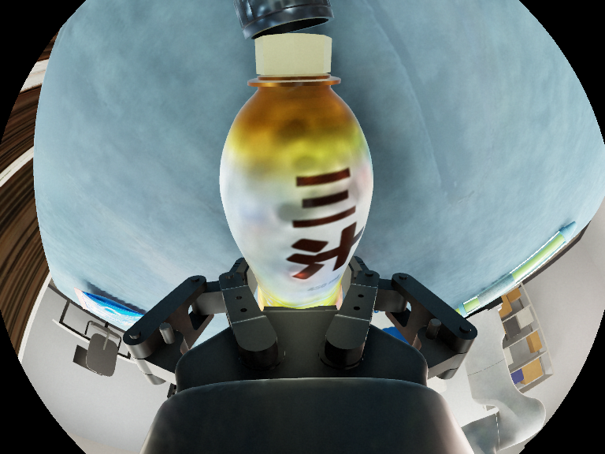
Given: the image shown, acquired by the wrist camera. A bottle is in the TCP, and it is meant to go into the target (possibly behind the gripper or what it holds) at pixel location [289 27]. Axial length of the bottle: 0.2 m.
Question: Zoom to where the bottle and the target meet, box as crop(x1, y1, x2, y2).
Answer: crop(150, 0, 400, 250)
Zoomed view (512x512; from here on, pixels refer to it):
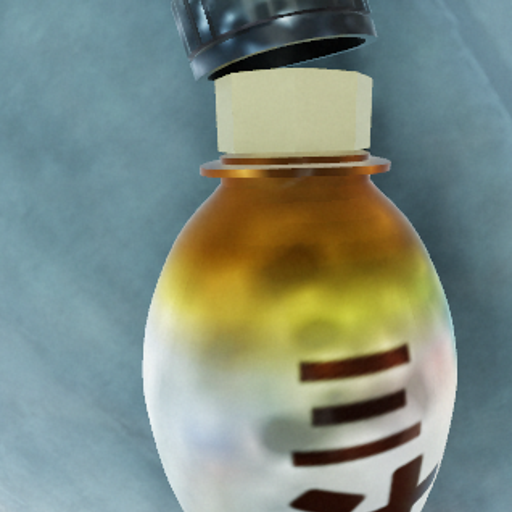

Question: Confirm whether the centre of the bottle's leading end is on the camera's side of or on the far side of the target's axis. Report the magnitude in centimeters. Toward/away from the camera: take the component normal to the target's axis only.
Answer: camera's side, 0.22 cm

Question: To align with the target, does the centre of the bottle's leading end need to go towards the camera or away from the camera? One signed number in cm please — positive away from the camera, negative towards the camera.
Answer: 0.22

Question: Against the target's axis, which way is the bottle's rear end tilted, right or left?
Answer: left

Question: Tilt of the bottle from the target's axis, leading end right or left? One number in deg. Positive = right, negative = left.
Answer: 14
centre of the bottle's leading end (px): (293, 74)
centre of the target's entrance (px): (286, 57)
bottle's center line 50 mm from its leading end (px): (298, 332)
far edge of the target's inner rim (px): (288, 65)
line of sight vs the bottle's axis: 84°
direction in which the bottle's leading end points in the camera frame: [0.00, -0.71, -0.70]
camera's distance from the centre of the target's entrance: 8.3 cm
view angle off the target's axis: 82°
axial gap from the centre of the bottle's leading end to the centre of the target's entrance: 0.38 cm
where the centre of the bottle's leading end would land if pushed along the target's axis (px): (287, 55)
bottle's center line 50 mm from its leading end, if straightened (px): (357, 325)
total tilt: 14°
